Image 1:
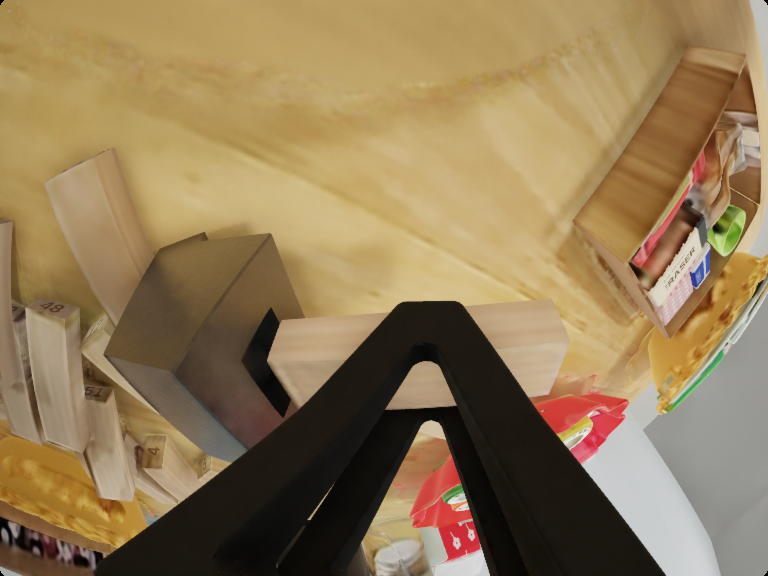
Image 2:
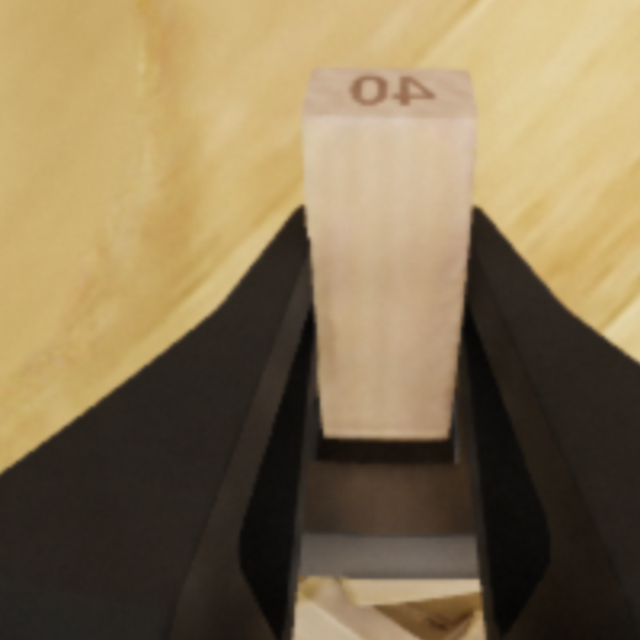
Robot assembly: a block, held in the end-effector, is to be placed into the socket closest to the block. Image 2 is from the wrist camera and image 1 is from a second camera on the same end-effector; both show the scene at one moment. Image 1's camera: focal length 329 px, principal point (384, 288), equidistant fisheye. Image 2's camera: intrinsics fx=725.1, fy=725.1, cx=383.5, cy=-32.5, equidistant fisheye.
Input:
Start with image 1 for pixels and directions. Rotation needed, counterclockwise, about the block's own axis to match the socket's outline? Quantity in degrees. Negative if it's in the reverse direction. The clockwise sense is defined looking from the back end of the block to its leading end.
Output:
0
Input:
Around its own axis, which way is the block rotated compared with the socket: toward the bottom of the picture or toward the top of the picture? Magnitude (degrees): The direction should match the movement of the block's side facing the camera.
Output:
0°
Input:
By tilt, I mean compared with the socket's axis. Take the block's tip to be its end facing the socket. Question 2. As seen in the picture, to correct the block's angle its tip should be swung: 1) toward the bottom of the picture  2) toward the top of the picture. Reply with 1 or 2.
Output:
2
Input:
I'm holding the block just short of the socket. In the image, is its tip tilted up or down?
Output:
Down
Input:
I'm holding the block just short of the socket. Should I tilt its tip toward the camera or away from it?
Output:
Away from the camera.
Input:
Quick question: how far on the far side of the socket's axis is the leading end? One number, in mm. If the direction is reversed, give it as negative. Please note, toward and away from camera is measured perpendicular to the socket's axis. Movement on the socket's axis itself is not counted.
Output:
+0.2
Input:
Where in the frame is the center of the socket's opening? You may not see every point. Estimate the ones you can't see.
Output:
(276, 365)
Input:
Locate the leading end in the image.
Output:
(288, 366)
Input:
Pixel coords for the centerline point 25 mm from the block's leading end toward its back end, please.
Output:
(384, 363)
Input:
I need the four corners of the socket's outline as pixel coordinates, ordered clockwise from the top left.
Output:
(270, 305), (303, 368), (283, 419), (240, 360)
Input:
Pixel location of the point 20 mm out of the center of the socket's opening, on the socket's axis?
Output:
(347, 371)
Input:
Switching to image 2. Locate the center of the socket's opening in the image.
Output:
(385, 421)
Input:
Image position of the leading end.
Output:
(386, 411)
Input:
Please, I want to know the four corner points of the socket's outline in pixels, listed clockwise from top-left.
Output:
(317, 379), (456, 382), (460, 464), (309, 461)
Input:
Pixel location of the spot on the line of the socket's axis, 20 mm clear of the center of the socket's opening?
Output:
(385, 363)
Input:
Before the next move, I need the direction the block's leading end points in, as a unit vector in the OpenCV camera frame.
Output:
[-0.01, 0.95, 0.31]
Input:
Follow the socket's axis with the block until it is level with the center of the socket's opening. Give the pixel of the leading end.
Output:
(386, 421)
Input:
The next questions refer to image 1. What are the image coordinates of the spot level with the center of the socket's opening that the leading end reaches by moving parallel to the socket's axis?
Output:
(276, 365)
